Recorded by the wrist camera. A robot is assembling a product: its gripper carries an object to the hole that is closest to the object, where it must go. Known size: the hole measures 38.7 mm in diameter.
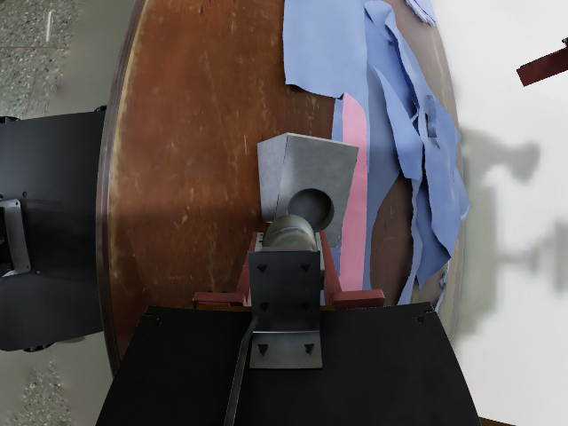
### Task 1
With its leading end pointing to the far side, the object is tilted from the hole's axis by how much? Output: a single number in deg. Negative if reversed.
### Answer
6
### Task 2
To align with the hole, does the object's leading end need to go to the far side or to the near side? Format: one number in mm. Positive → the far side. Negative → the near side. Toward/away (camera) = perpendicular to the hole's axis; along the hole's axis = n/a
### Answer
-17
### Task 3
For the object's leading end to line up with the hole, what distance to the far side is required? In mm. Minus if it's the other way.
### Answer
-17
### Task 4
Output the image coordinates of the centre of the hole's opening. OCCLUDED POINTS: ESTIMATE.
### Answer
(310, 211)
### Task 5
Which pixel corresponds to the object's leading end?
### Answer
(290, 237)
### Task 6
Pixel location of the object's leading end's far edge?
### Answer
(292, 258)
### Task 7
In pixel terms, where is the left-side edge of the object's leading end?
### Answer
(266, 239)
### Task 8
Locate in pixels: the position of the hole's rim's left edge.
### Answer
(286, 214)
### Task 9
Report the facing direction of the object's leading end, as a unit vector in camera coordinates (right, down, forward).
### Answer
[0.03, -0.22, 0.98]
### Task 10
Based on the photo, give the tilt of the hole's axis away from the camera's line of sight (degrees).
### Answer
19
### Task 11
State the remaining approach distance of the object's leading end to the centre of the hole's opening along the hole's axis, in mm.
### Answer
7 mm
